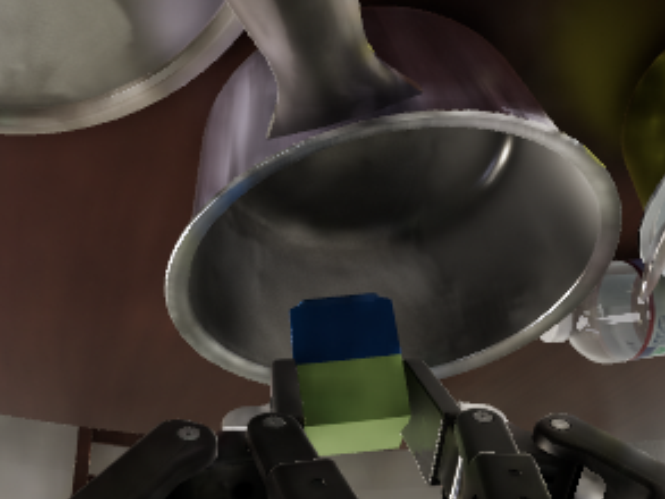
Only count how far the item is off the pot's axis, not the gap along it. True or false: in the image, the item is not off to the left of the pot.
False
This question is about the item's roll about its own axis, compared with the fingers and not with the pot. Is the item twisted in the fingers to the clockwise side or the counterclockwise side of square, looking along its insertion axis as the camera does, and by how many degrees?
the counterclockwise side, 9 degrees
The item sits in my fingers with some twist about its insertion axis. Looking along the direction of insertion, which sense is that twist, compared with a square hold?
Counterclockwise
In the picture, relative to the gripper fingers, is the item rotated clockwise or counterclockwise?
It's rotated counterclockwise.
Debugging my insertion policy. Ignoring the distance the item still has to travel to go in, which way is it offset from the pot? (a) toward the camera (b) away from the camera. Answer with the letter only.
b
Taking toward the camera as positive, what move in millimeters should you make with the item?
3.8 mm
